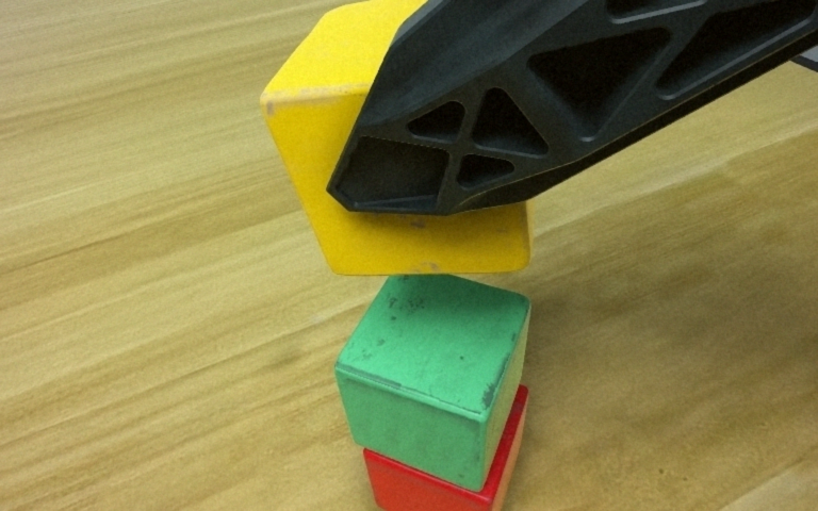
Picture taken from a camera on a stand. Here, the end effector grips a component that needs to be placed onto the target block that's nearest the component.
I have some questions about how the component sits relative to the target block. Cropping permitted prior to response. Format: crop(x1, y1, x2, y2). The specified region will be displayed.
crop(330, 120, 710, 500)
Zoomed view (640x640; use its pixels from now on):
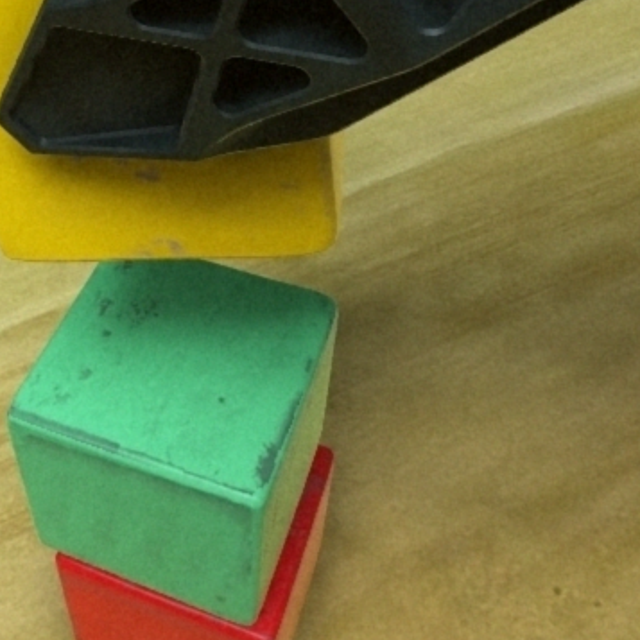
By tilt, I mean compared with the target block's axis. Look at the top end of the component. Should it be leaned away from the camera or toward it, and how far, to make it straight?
Toward the camera, 3 degrees
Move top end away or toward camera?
toward
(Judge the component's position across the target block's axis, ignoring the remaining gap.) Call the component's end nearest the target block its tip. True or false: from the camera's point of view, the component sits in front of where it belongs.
False
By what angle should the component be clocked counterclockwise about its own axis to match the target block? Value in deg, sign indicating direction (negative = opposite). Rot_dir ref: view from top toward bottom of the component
-13
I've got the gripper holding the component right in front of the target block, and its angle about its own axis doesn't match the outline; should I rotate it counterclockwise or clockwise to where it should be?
Rotate it 13° clockwise.
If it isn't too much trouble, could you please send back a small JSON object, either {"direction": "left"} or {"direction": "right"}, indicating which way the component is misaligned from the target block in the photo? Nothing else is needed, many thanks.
{"direction": "right"}
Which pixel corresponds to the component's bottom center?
[186, 156]
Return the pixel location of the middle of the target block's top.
[178, 350]
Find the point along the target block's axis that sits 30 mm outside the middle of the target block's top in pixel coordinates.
[171, 207]
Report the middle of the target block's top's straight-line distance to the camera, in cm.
14.4 cm
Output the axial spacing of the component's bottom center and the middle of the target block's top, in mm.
35
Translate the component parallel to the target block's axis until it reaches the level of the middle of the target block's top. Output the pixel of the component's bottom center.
[192, 327]
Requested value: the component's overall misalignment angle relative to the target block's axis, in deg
9
